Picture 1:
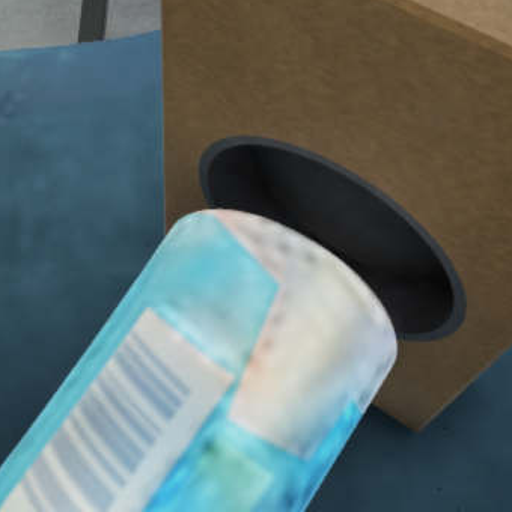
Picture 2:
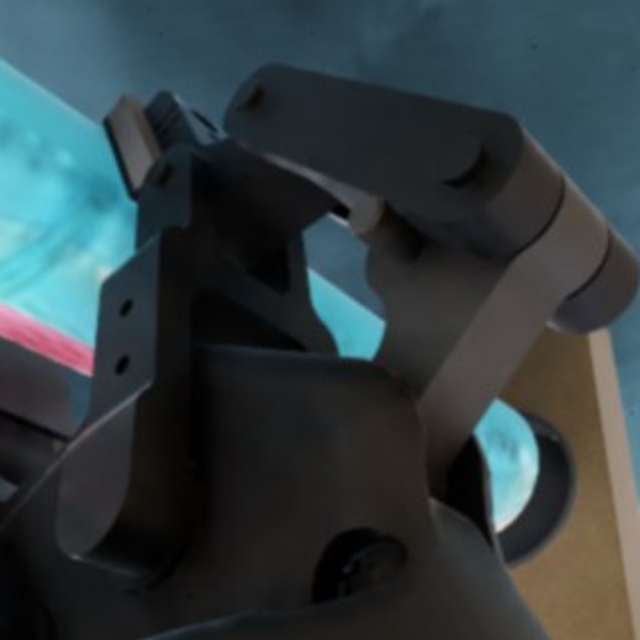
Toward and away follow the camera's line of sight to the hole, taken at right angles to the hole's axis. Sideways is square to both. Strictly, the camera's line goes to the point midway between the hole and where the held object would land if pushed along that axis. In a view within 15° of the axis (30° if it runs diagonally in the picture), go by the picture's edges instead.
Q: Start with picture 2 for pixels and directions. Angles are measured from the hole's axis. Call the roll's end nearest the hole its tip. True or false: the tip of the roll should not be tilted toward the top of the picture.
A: True
